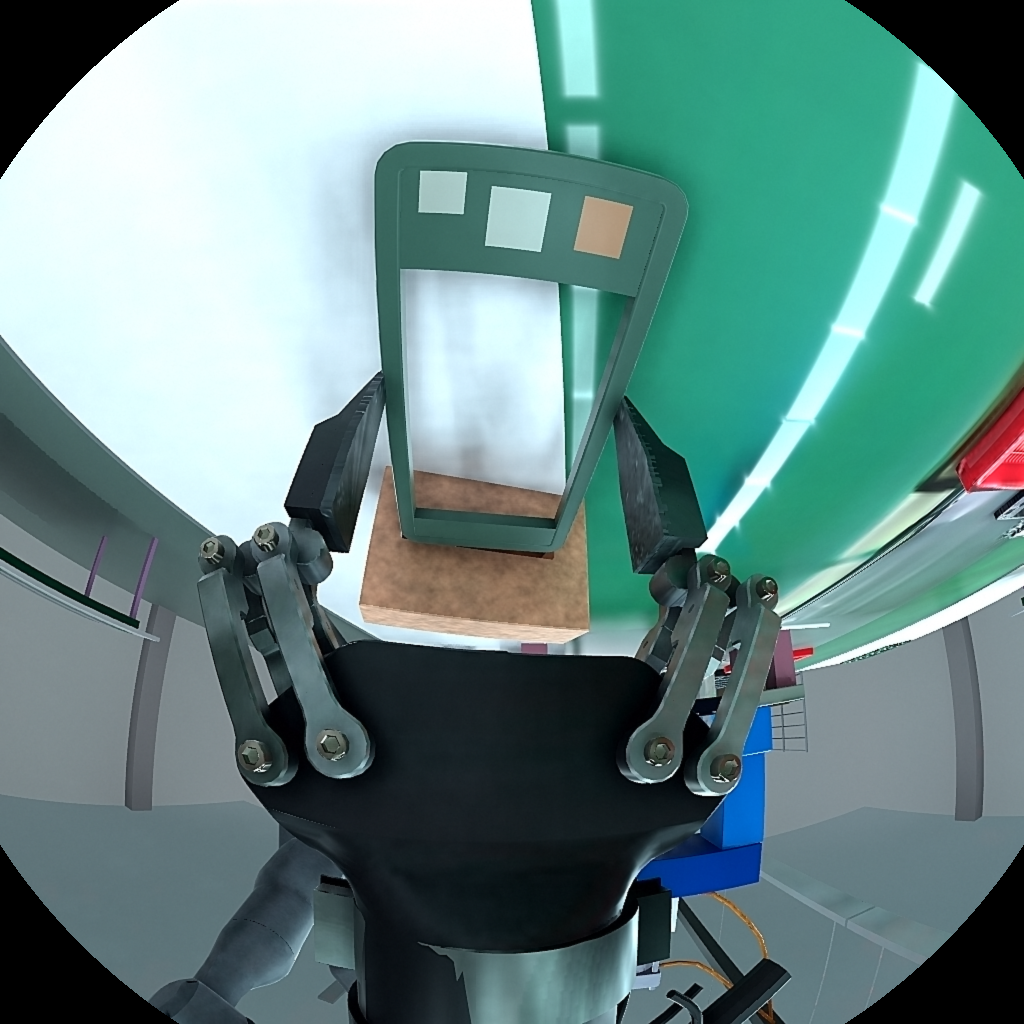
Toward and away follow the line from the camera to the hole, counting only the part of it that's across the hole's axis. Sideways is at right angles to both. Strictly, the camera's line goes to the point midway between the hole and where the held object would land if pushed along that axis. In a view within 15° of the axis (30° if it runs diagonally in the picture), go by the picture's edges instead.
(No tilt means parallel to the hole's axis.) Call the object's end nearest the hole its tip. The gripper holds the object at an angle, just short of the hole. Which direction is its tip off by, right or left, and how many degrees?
Right, 11 degrees
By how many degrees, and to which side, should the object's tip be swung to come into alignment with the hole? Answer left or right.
11 degrees, left
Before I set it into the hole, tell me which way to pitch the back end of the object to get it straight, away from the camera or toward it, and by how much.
Toward the camera by 5°
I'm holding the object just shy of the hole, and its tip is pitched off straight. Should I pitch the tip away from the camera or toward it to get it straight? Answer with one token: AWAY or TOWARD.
AWAY
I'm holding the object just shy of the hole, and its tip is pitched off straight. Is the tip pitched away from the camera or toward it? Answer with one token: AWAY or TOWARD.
TOWARD
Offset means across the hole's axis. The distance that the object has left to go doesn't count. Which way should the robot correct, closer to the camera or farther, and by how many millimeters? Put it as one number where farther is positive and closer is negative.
+3.5 mm
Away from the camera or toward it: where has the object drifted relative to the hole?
Toward it
